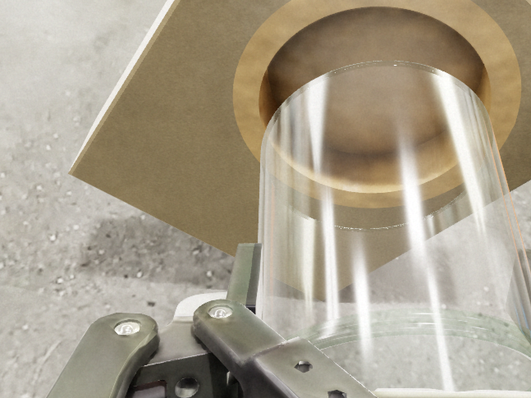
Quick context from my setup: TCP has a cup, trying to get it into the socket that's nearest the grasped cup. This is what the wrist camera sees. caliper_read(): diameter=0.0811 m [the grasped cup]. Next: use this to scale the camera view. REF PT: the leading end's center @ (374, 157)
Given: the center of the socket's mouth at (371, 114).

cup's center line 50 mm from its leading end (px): (386, 272)
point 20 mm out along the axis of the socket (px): (370, 152)
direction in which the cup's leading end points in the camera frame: [0.02, -0.78, 0.62]
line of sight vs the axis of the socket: 39°
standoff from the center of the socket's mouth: 14 mm
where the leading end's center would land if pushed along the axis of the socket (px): (374, 130)
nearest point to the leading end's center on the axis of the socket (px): (370, 141)
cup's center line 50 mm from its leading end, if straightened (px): (371, 271)
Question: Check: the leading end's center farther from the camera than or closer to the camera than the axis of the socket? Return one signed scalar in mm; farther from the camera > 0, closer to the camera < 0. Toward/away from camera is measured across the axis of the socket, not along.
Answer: +8
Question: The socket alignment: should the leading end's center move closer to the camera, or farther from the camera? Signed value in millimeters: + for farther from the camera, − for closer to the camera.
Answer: -8
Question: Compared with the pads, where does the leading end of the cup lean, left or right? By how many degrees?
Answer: right, 1°
